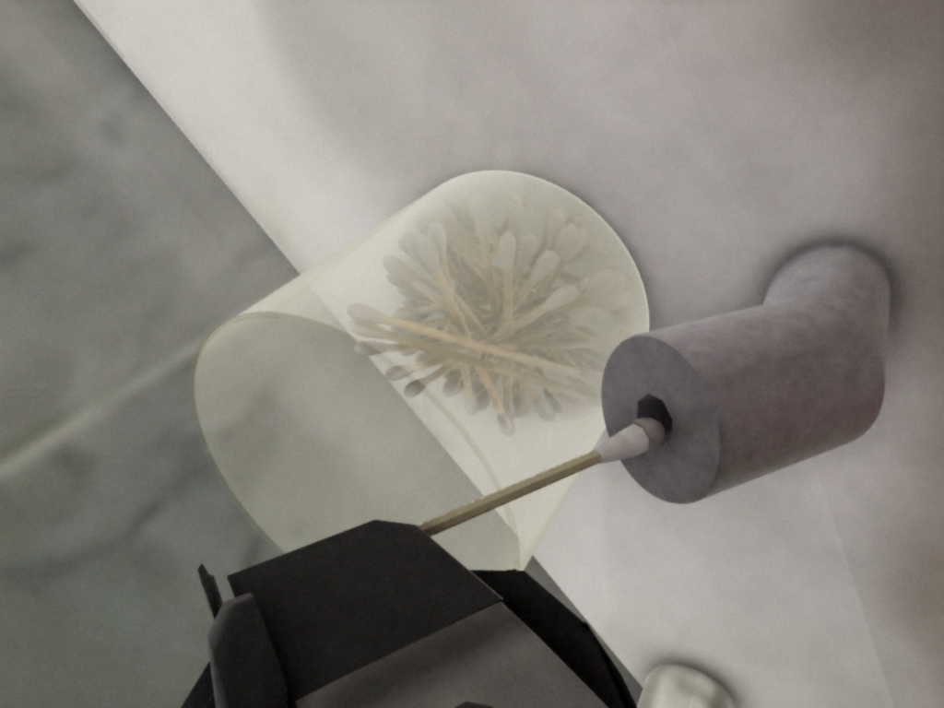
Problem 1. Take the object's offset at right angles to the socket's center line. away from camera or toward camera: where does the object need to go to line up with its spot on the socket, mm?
away from camera, 1.7 mm
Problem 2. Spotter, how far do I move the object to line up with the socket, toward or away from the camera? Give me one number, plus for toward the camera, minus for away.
-1.7 mm
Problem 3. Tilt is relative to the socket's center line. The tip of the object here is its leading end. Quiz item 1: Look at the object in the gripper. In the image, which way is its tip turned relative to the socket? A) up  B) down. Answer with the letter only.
A
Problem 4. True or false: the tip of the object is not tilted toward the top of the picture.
False
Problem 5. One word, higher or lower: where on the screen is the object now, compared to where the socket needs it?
lower
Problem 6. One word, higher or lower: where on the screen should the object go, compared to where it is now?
higher
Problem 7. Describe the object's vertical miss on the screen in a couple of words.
Too far down
